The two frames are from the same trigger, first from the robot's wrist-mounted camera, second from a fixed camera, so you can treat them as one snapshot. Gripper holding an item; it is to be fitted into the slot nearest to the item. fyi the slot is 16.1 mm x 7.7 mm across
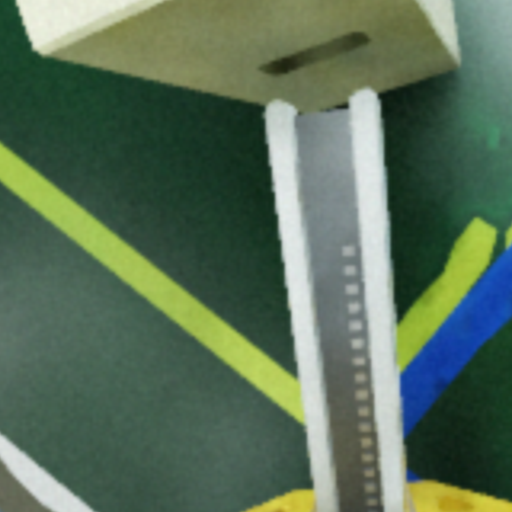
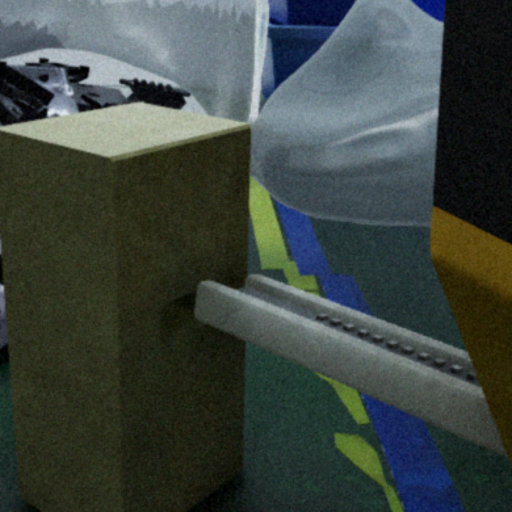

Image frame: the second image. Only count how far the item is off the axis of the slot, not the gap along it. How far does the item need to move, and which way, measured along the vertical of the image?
4.8 mm toward the bottom
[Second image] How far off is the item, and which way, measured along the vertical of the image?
4.8 mm toward the top
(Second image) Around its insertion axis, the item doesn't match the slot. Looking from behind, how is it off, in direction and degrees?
Clockwise by 9.8°
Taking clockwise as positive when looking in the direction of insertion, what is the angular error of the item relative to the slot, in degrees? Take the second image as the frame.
9.8°
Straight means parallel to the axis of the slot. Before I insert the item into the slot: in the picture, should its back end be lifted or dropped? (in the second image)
Lifted
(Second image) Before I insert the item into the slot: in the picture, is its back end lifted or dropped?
Dropped
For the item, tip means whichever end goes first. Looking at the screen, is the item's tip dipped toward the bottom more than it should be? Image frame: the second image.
No
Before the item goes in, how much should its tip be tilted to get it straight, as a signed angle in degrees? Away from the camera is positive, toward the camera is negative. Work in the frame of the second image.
-6.6°
